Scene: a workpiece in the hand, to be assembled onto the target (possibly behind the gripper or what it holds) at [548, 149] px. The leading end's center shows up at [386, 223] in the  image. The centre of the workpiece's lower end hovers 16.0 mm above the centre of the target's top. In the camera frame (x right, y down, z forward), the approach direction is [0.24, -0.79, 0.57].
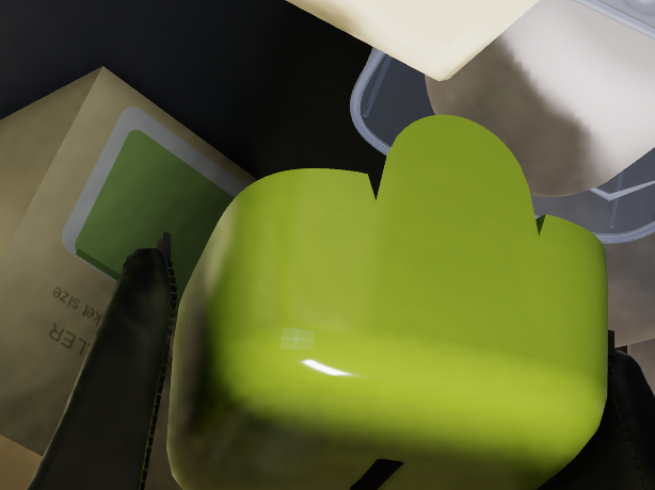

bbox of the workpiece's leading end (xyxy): [295, 107, 497, 314]
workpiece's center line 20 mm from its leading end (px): [379, 380]
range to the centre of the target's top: 15.7 cm
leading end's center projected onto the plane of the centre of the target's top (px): [420, 117]
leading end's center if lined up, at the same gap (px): [520, 258]
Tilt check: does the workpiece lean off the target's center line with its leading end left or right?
left
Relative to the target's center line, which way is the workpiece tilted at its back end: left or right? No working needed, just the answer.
right
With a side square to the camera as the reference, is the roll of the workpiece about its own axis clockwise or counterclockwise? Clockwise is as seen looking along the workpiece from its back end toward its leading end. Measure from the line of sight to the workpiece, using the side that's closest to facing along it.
clockwise
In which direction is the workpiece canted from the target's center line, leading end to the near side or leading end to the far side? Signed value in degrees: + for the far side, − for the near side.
2
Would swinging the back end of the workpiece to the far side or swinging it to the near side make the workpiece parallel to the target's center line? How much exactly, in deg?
2 degrees to the far side
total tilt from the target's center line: 14 degrees
